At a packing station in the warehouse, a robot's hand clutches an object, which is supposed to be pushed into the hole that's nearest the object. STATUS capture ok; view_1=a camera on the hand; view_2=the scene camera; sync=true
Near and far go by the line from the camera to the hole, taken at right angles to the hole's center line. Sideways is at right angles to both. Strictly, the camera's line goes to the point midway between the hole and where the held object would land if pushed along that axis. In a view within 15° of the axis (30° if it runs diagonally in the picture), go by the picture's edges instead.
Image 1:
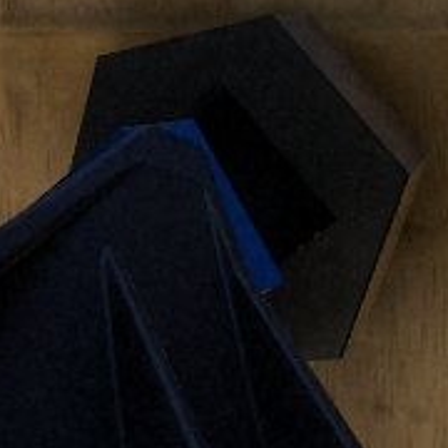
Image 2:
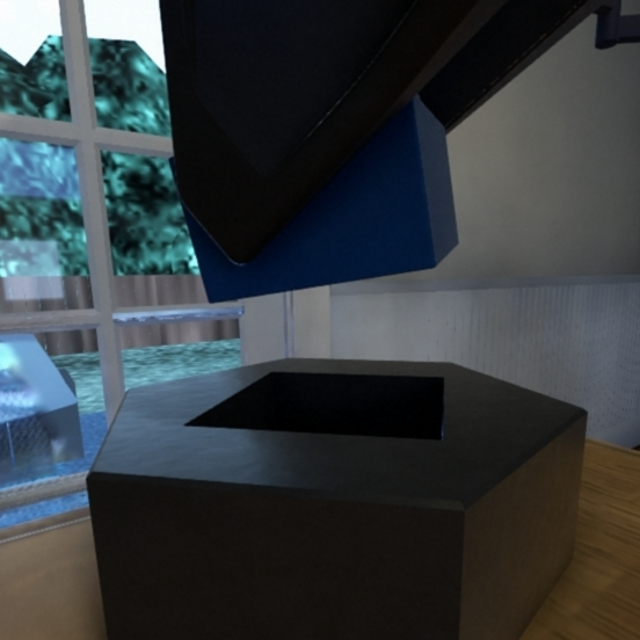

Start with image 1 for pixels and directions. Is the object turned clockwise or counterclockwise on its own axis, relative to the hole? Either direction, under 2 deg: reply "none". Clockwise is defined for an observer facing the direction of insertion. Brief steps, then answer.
Across its leading end, its midline runs from (136, 164) to (218, 319)
Matched to the hole, that would run from (130, 169) to (225, 314)
So it's rolled about 7° clockwise
=> clockwise
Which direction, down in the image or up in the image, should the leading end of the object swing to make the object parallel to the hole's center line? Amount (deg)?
up, 8 deg
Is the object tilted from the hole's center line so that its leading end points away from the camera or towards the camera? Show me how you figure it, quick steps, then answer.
If it were straight, the object would be seen about 30° from end-on
It's seen about 39° from end-on
Its back end leans 39 - 30 = 9° away from the camera, so its leading end points towards the camera
=> towards
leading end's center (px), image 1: (176, 239)
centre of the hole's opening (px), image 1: (214, 203)
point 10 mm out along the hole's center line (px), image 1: (194, 214)
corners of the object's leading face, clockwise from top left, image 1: (84, 205), (194, 117), (284, 280), (159, 354)
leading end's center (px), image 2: (348, 270)
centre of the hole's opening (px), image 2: (336, 397)
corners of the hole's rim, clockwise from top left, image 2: (182, 425), (272, 371), (444, 377), (444, 441)
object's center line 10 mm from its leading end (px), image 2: (336, 205)
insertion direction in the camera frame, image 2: [0.01, 0.98, 0.21]
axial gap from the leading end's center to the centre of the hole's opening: 21.2 mm
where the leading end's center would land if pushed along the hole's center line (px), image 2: (349, 398)
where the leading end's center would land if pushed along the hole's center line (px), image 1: (220, 213)
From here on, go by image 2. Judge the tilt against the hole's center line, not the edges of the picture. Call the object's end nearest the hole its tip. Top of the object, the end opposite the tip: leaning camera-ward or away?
Camera-ward
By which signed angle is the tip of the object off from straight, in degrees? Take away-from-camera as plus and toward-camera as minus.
+5°
